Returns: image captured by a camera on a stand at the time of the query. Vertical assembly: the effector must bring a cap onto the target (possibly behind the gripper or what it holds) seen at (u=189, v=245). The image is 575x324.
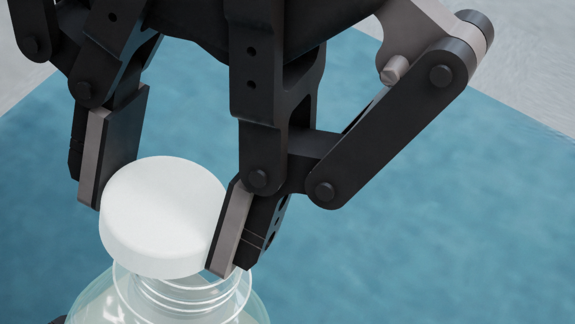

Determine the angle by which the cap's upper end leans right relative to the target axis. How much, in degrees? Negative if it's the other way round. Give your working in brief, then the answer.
Leading end at (163, 226)
10 mm back along its center line: (166, 206)
If it were straight, that would be at (167, 205)
The difference has a component of 1.1 px left
At about 3.38 px/mm, that's 1.1 / 3.38 = 0.3 mm
Its upper end leans asin(0.3 / 10) = 2° that way, so its leading end points right
Answer: -2
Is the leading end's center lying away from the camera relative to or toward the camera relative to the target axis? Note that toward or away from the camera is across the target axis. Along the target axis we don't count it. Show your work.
Leading end at (163, 226), target at (189, 245)
Gap along the axis ≈ 1.7 mm
Pushed straight on, it lands at (163, 229)
Its miss has a component of 10.4 px away from the camera
Scale that way ≈ 2.55 px/mm
Offset = 10.4 / 2.55 = 4.1 mm
Answer: Away
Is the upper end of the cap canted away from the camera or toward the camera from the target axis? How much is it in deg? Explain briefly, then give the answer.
Leading end at (163, 226)
10 mm back along its center line: (166, 206)
If it were straight, that would be at (167, 205)
The difference has a component of 1.1 px toward the camera
At about 2.55 px/mm, that's 1.1 / 2.55 = 0.4 mm
Its upper end leans asin(0.4 / 10) = 2° that way, so its leading end points away from the camera
Answer: Toward, 2°
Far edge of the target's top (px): (197, 206)
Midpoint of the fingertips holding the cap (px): (169, 211)
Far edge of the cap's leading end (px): (174, 178)
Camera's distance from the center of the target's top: 29.1 cm
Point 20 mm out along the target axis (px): (199, 203)
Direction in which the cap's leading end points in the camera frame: [-0.18, 0.65, 0.74]
